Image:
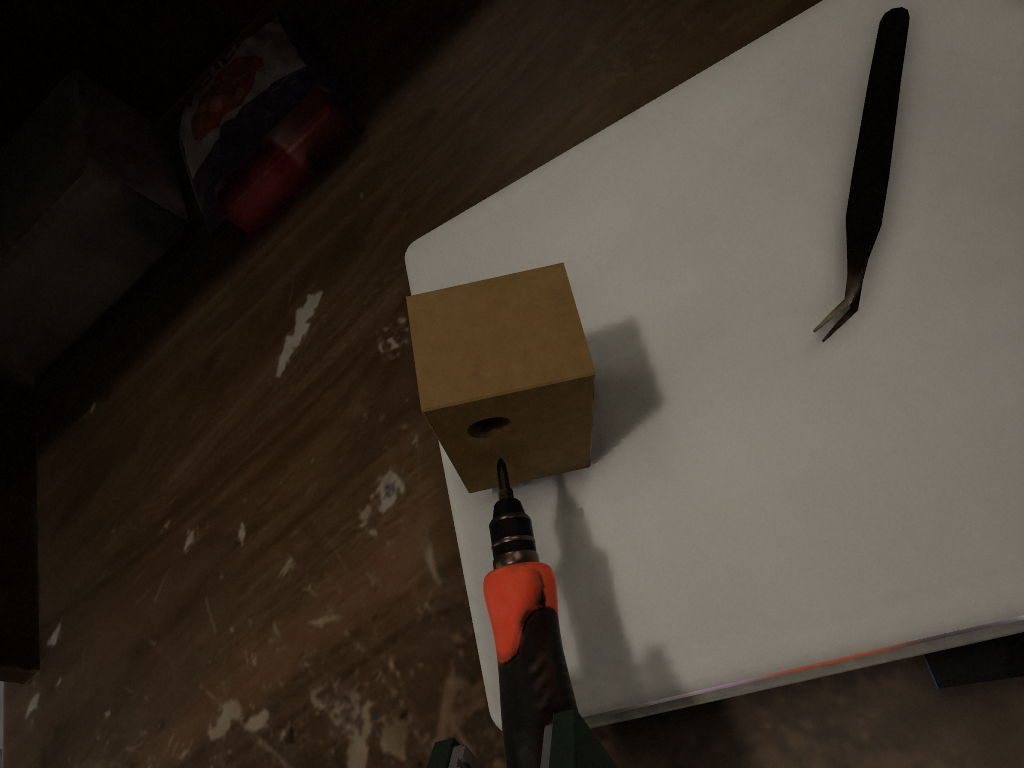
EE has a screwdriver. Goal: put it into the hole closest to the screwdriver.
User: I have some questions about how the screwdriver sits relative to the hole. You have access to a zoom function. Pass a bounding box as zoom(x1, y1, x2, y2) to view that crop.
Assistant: zoom(370, 340, 640, 610)
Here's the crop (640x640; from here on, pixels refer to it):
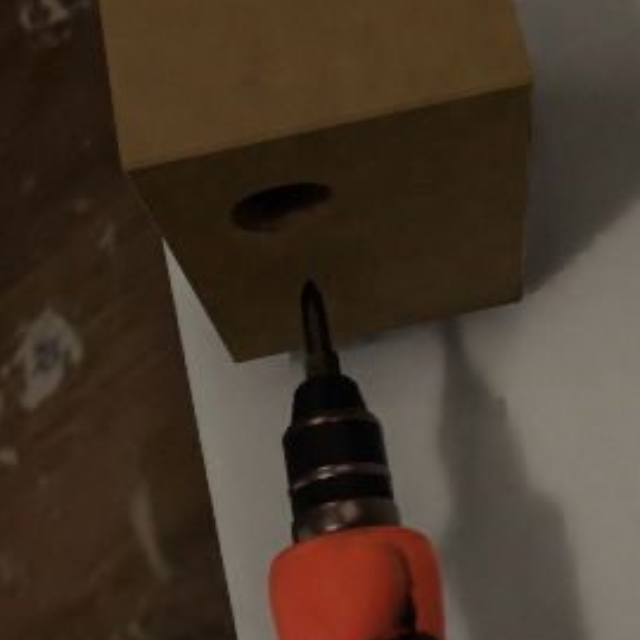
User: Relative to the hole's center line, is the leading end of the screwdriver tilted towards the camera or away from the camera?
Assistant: away
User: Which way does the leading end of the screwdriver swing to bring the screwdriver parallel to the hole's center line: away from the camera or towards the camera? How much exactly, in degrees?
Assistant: towards, 5°
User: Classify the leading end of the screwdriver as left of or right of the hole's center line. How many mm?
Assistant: right, 1 mm
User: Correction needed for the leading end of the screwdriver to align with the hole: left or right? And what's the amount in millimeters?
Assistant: left, 1 mm
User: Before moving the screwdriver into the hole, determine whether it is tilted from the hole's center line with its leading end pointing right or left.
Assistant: right
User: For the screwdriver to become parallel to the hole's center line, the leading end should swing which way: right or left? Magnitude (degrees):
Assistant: left, 2°
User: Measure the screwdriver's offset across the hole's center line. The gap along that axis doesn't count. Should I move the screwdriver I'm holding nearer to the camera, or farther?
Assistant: I should move it nearer.
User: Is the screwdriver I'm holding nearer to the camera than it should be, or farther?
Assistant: It's farther than it should be.
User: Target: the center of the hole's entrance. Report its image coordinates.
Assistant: x=285, y=208
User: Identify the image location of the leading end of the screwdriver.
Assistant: x=308, y=281
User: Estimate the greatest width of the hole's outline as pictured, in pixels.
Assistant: 113 px
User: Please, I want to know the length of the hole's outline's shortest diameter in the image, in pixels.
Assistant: 45 px
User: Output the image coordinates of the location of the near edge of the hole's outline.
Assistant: x=281, y=185
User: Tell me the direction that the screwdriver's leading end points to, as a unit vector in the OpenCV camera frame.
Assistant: [-0.15, -0.84, 0.53]
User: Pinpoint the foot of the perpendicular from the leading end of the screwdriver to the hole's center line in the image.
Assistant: x=288, y=220
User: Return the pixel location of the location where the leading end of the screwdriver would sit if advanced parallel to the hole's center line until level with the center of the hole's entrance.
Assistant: x=306, y=269
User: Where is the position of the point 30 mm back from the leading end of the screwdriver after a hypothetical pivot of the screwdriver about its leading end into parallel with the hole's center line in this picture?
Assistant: x=359, y=542
